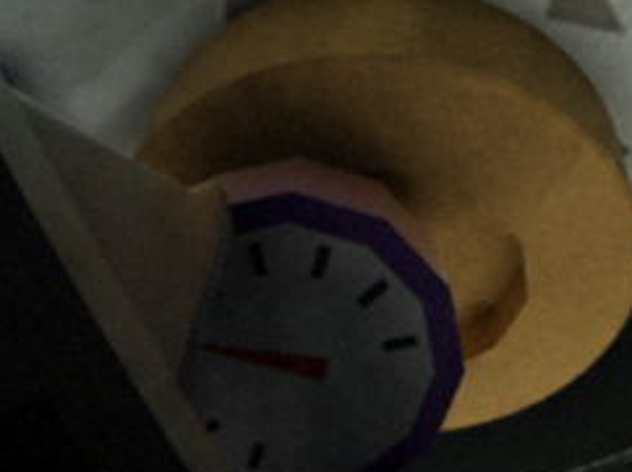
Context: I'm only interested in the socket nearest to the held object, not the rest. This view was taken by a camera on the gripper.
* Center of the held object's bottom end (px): x=294, y=307
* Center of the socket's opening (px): x=375, y=288
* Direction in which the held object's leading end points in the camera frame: [0.06, -0.28, 0.96]
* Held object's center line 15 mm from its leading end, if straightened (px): x=282, y=385
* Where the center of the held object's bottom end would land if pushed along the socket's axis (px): x=304, y=249
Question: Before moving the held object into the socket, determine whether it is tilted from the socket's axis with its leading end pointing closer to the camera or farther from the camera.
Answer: Farther
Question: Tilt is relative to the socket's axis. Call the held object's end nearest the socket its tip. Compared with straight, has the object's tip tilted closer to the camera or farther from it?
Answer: Farther from the camera.
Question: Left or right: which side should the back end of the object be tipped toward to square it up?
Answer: Left
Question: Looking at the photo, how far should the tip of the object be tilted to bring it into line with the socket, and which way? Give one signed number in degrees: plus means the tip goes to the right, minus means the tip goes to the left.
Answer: 2.0°
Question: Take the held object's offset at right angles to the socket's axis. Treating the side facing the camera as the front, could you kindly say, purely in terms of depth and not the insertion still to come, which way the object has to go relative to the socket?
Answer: Toward the back
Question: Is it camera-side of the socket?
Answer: Yes.
